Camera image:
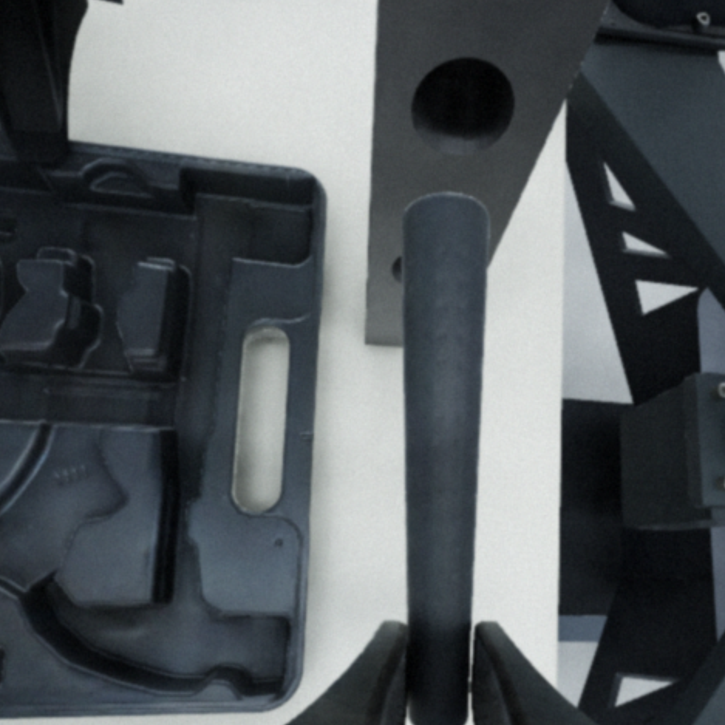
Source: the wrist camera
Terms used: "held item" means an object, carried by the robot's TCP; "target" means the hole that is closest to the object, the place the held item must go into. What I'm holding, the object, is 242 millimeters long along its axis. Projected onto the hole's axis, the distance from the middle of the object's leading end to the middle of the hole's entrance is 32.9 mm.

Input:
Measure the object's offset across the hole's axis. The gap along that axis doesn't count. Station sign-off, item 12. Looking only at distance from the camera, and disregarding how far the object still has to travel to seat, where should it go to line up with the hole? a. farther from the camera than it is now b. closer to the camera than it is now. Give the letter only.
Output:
a

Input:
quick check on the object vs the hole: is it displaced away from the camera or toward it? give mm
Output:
toward the camera, 2.9 mm

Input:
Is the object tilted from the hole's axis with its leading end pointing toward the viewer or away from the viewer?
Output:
toward

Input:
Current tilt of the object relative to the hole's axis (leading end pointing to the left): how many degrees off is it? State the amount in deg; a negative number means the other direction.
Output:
-1
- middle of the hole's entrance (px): (462, 112)
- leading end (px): (445, 215)
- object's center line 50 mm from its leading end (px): (441, 412)
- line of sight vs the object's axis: 61°
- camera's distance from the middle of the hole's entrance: 16.2 cm
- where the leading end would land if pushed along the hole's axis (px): (445, 102)
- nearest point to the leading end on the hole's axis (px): (463, 222)
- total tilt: 10°
